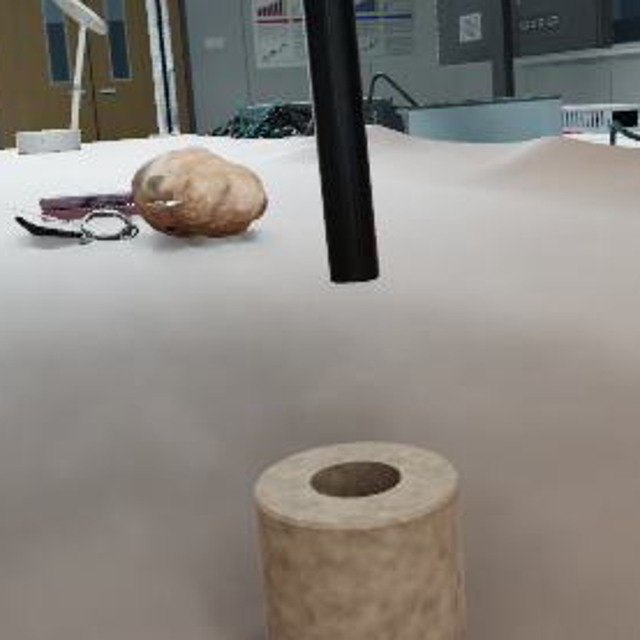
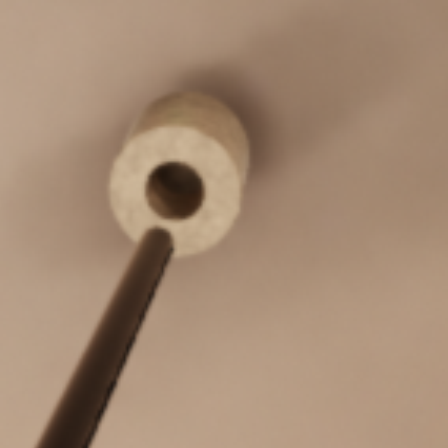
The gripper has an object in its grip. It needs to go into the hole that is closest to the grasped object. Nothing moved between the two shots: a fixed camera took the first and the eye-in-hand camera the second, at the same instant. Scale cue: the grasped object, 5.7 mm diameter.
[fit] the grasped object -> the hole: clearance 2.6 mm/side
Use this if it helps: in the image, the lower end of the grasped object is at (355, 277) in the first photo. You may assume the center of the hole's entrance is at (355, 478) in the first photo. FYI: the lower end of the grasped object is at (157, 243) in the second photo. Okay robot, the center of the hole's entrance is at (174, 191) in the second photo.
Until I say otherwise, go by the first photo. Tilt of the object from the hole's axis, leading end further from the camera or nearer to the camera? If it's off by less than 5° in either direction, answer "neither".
neither

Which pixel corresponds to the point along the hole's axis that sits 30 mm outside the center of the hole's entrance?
(338, 231)

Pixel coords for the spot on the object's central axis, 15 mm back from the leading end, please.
(342, 148)

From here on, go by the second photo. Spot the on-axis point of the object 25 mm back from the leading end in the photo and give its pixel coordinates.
(134, 293)

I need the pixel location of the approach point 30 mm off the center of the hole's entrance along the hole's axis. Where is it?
(156, 244)

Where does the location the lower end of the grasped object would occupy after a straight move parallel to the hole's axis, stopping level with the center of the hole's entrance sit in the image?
(172, 200)

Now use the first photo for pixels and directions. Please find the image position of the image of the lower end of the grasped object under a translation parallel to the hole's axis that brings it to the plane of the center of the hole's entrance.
(369, 480)

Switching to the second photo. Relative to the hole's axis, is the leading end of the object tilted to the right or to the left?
right
